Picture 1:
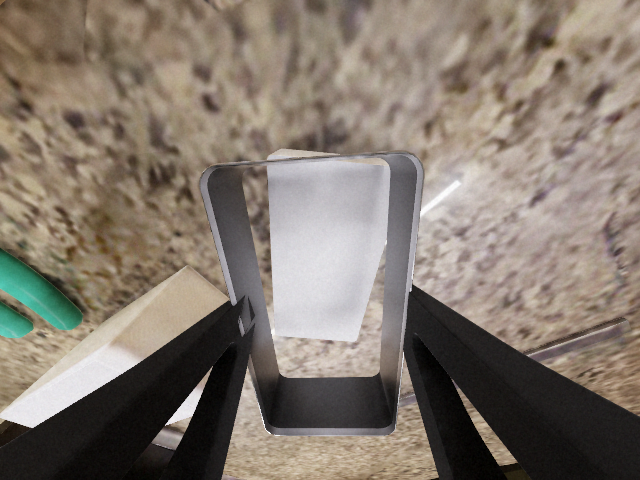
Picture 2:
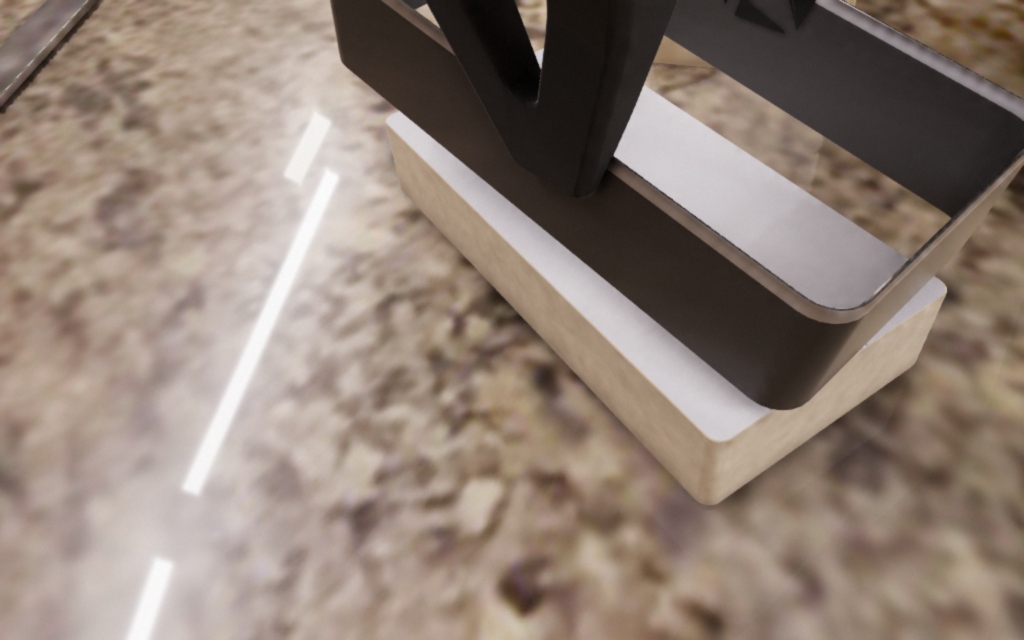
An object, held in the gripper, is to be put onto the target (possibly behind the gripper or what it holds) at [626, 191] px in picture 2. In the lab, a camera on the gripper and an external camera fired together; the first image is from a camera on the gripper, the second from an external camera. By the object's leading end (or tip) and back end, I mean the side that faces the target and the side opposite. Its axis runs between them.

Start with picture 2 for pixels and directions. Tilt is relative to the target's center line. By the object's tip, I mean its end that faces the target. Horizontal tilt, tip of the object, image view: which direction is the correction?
Right
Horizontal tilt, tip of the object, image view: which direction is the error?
Left
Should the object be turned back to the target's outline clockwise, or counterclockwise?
clockwise
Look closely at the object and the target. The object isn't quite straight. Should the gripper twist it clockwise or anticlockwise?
clockwise
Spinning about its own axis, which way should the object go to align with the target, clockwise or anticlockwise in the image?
It should go clockwise.
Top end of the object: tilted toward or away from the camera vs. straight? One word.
toward
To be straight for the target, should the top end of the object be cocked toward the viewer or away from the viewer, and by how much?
Away from the viewer, 7°
